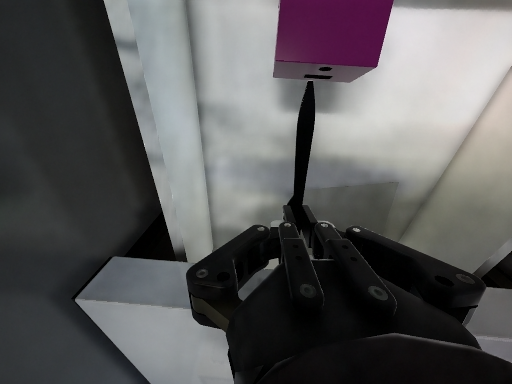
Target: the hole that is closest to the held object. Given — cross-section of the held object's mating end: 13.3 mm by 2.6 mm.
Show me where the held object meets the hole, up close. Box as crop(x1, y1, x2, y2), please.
crop(280, 60, 380, 160)
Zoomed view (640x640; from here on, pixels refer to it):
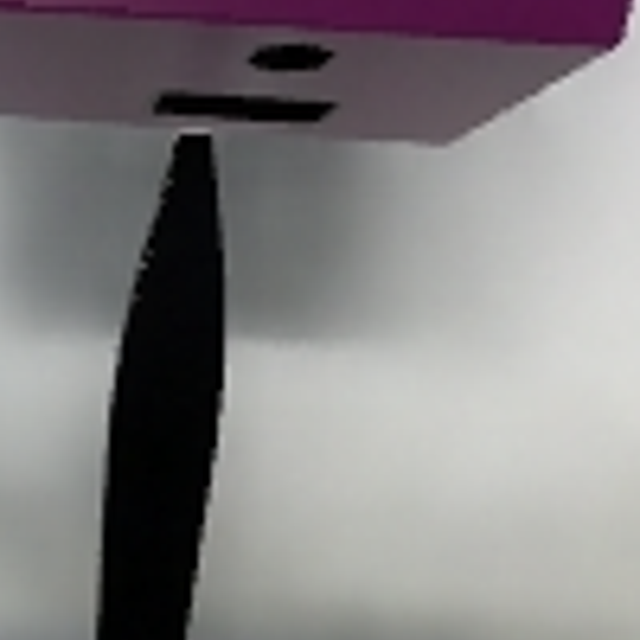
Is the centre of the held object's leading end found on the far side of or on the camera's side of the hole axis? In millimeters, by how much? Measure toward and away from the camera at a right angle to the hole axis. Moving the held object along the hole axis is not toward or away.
Hard to tell from this view: somewhere between 6 mm to the camera's side and 5 mm to the far side. I'd look again from closer, or from another side.
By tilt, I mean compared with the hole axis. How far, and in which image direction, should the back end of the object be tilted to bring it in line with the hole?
3° to the left
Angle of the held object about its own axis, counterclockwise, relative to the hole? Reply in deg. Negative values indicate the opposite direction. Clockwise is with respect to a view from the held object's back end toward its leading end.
-2
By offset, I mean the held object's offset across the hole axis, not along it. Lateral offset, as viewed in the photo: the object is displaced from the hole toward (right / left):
Left
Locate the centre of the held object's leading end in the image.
(194, 135)
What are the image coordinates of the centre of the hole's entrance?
(241, 108)
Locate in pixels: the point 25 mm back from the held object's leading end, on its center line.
(170, 374)
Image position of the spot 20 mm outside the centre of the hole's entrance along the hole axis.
(210, 303)
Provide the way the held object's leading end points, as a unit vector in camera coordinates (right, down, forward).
[0.01, -0.94, -0.34]
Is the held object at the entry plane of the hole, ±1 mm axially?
no
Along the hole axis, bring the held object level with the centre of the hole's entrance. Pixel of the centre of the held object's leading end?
(199, 103)
